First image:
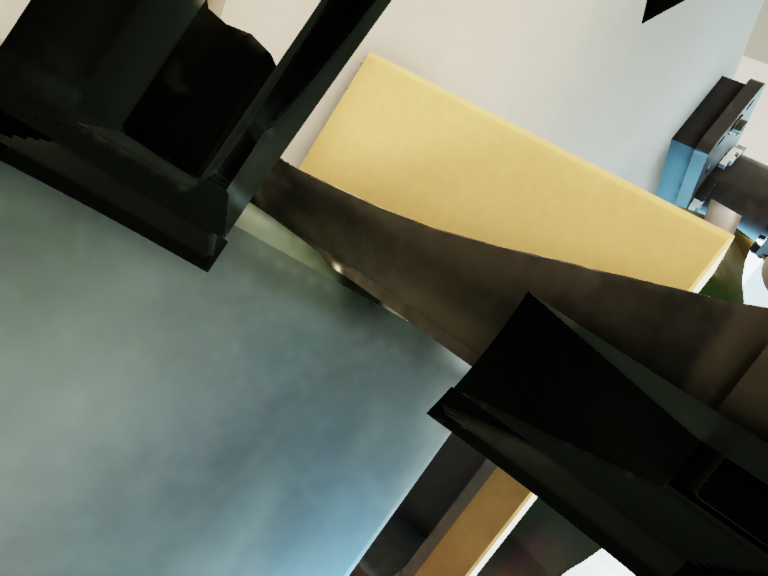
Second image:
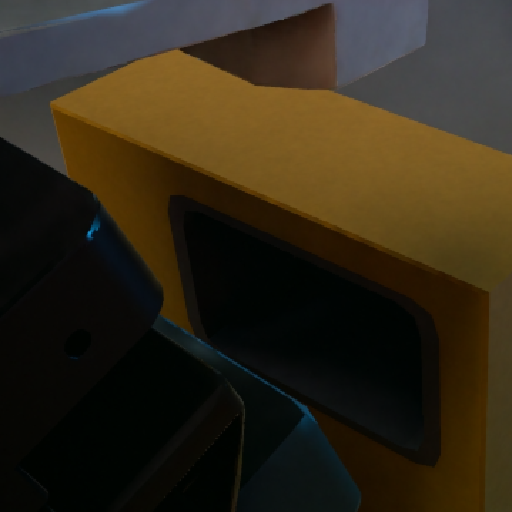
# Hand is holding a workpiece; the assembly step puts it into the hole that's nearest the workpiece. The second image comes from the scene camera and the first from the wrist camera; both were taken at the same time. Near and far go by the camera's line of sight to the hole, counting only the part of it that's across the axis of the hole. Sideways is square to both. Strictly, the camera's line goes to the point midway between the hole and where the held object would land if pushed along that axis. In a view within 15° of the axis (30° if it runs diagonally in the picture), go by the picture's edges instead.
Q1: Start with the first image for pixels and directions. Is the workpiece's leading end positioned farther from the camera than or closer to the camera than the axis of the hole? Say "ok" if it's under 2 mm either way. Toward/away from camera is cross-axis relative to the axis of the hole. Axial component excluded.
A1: ok

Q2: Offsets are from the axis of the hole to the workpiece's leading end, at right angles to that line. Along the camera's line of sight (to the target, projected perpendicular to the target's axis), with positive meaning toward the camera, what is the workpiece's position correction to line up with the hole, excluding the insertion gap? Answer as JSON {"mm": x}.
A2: {"mm": 1.1}

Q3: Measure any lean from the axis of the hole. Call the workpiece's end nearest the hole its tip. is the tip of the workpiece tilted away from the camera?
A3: no

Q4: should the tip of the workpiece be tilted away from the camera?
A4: yes

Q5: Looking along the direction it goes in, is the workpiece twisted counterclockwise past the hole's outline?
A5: Yes.

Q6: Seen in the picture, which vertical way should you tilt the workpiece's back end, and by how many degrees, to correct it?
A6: Down, 17°

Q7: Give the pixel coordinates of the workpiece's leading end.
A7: [354, 445]

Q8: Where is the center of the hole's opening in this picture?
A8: [401, 425]

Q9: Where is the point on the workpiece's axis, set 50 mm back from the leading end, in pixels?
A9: [53, 372]

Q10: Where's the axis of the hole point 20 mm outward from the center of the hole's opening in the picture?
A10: [351, 435]

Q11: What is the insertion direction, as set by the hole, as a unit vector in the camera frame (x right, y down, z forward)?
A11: [0.46, 0.14, 0.88]

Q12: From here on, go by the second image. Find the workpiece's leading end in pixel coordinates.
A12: [238, 384]

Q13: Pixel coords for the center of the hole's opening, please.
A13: [299, 329]

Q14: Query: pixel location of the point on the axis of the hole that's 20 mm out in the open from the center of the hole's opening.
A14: [222, 390]

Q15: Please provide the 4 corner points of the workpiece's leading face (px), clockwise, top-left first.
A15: [109, 275], [315, 404], [372, 497], [180, 369]

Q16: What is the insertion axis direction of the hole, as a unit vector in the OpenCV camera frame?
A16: [0.58, -0.49, 0.66]

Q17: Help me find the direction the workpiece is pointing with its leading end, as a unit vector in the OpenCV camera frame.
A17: [0.60, -0.69, 0.40]

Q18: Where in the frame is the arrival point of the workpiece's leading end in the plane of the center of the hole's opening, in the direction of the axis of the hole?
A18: [307, 330]

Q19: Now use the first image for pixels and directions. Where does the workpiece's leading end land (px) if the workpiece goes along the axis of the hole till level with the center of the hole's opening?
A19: [398, 434]
